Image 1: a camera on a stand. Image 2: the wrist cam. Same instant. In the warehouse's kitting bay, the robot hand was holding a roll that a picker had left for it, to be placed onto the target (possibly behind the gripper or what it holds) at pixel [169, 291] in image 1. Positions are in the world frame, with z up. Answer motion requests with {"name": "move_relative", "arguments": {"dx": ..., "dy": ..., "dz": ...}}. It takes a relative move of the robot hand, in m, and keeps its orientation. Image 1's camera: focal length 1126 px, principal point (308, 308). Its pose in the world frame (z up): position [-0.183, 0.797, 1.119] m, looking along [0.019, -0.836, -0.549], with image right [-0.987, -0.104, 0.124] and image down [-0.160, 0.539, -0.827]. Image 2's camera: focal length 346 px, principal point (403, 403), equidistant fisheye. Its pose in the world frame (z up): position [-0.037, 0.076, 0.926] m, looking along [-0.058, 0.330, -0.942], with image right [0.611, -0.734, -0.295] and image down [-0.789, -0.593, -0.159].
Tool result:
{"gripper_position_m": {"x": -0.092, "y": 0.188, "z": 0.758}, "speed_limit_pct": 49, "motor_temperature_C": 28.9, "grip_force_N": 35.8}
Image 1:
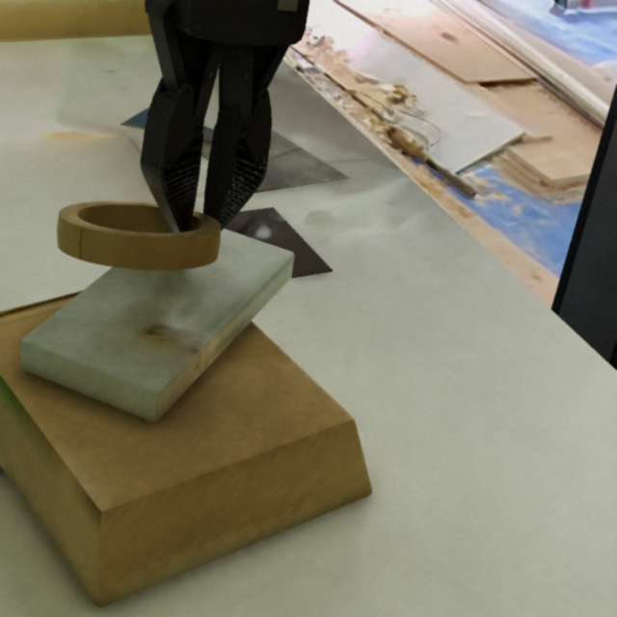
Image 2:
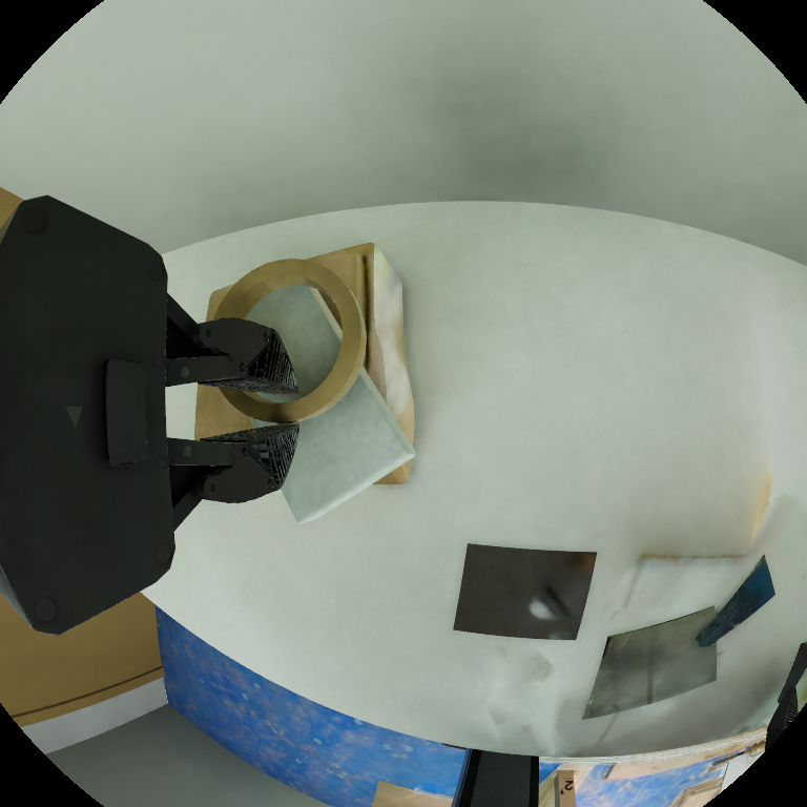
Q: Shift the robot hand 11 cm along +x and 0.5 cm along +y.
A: {"name": "move_relative", "arguments": {"dx": 0.110, "dy": 0.005, "dz": 0.000}}
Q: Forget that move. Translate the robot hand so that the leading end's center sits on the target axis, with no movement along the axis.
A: {"name": "move_relative", "arguments": {"dx": -0.021, "dy": 0.005, "dz": 0.000}}
